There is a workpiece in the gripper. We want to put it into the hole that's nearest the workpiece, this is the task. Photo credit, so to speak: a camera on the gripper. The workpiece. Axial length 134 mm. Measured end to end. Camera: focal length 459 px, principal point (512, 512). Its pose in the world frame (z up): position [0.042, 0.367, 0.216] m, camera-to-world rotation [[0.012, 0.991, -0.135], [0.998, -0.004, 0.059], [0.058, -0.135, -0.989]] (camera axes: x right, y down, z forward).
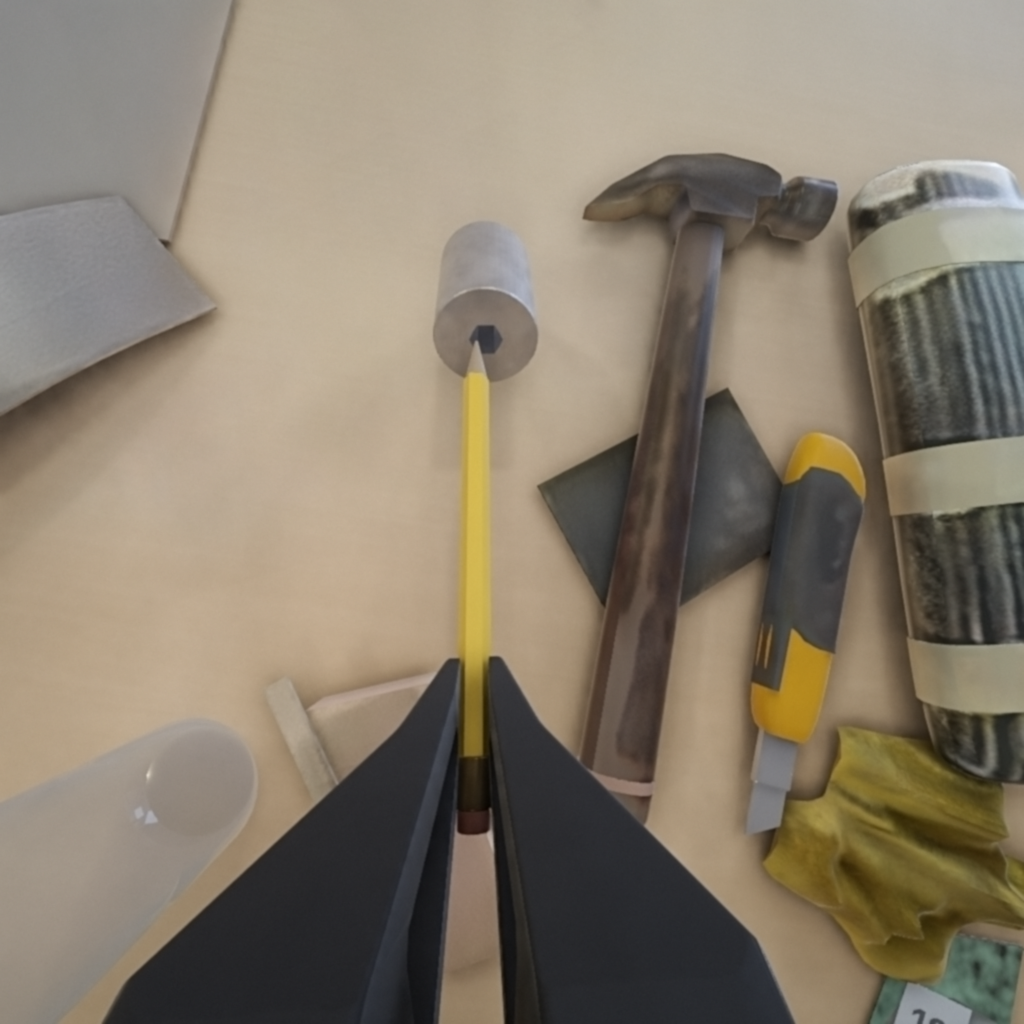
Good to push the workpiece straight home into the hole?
No. Swing the workpiece's back end 12.6 deg nearer to the camera, pivoting on its leading end. Move the workpiece 3.3 mm to the right and 7.0 mm further from the camera. Then push it straight in.
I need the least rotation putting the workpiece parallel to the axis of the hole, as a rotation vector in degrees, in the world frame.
[0, -13, 0]
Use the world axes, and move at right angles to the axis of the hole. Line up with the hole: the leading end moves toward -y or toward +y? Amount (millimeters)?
3.2 mm +y
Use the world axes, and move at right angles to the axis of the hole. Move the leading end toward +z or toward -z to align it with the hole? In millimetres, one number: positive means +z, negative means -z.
-6.1
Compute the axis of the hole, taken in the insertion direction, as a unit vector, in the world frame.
[-0.87, 0.00, -0.49]
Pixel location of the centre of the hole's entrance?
(486, 339)
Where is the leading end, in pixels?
(476, 341)
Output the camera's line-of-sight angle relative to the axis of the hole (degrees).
32.3
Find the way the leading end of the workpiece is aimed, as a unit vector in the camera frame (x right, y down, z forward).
[-0.03, -0.91, 0.41]
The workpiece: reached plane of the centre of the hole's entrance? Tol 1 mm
No
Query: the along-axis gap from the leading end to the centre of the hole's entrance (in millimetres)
12.2
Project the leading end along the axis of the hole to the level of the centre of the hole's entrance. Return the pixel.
(476, 321)
